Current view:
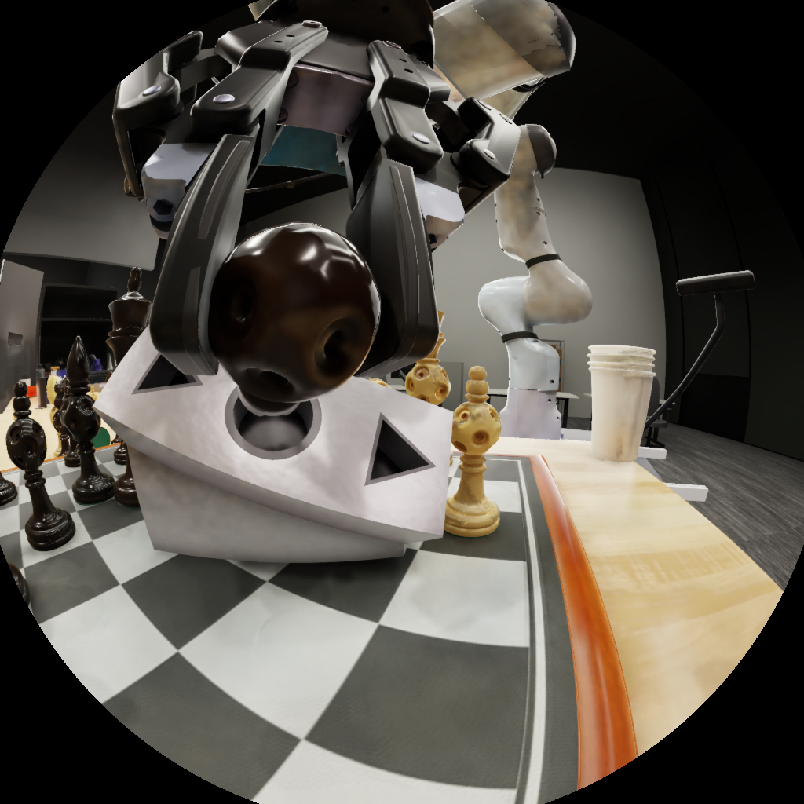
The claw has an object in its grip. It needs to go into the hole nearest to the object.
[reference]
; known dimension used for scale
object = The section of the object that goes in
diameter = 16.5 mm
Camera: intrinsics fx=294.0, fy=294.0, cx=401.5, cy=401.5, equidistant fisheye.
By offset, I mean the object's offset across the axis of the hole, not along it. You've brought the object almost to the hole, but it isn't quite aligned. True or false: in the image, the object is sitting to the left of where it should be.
True
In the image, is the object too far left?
Yes
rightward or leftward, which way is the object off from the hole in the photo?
leftward
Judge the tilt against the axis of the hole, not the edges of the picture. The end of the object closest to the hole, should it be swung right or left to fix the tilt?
It should be swung right.
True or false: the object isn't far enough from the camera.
False
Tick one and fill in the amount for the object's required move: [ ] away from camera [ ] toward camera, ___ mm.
Toward camera, 1.5 mm
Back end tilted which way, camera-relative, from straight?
Toward the camera.
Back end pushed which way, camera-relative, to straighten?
Away from the camera.
